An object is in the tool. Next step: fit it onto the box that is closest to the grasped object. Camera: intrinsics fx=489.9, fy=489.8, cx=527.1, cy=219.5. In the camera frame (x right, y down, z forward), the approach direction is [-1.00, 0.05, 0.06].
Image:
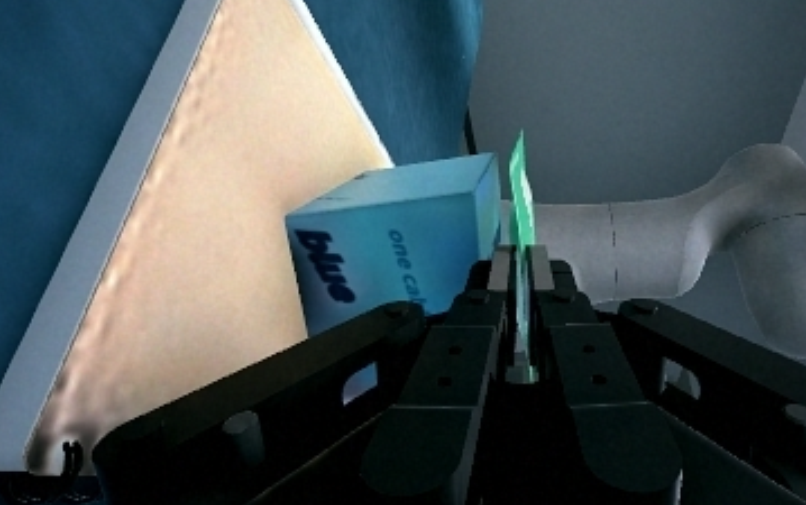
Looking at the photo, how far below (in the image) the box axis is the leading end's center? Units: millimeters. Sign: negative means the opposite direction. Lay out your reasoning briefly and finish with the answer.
Leading end at (512, 254), box at (495, 254)
Gap along the axis ≈ 6.8 mm
Pushed straight on, it lands at (496, 255)
Its miss has a component of 1.1 px toward the bottom of the picture
Scale that way ≈ 2.42 px/mm
Offset = 1.1 / 2.42 = 0.5 mm
Answer: 0.5

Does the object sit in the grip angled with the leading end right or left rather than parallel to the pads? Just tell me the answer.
left
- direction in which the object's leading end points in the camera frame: [-1.00, 0.06, 0.05]
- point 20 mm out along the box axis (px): (544, 252)
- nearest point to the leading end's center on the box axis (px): (512, 253)
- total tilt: 1 deg
